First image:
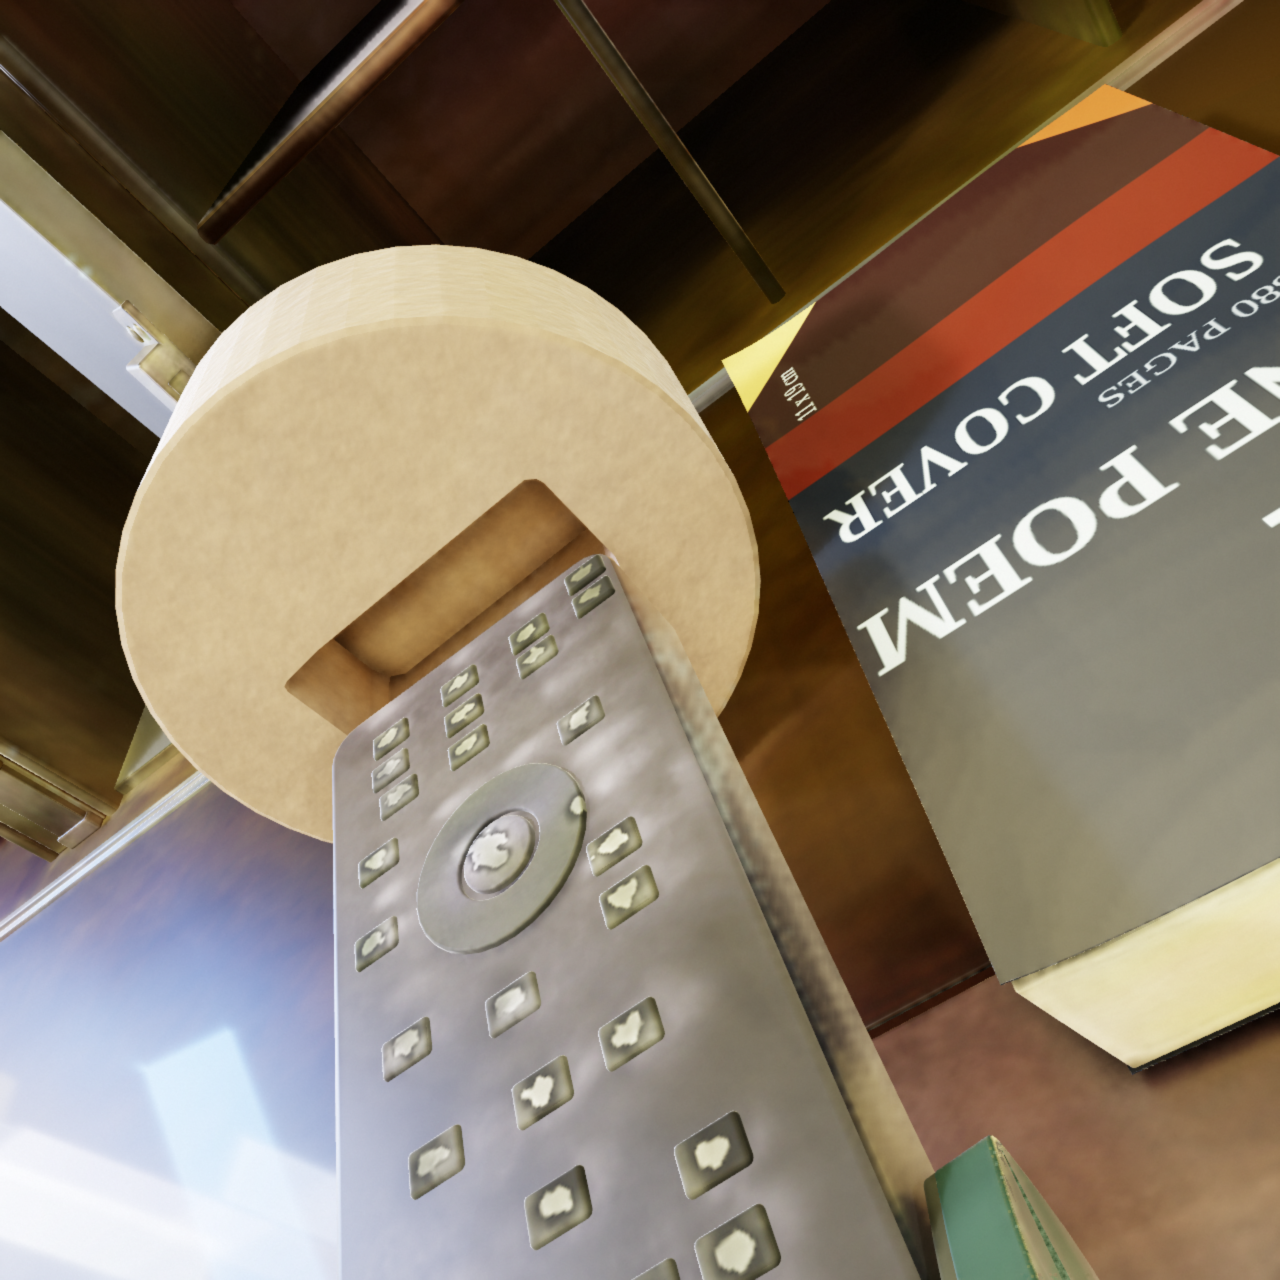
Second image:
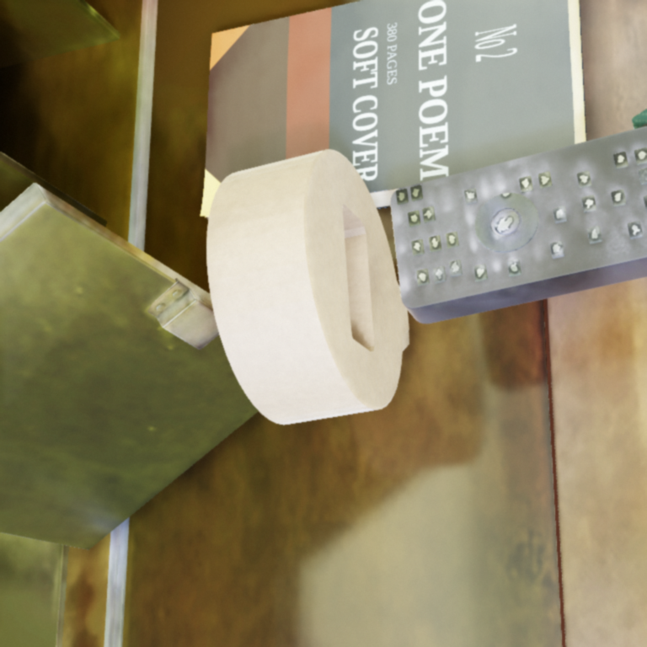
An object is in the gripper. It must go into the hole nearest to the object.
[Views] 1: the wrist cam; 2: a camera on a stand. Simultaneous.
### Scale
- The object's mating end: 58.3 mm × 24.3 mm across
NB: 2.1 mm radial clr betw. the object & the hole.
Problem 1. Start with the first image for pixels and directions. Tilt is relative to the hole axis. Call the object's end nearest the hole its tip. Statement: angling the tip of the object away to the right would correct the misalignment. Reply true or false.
true
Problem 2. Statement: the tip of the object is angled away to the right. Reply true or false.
false
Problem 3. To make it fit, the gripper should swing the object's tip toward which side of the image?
Right
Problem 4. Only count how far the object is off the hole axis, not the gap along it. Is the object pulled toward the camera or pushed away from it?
pulled
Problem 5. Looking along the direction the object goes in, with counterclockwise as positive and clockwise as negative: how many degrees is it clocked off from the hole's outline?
-3.1°
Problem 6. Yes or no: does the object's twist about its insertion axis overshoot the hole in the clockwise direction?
Yes
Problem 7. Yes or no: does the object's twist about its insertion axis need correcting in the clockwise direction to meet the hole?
No
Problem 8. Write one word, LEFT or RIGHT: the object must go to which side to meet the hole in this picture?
LEFT
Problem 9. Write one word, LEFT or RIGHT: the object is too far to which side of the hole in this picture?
RIGHT
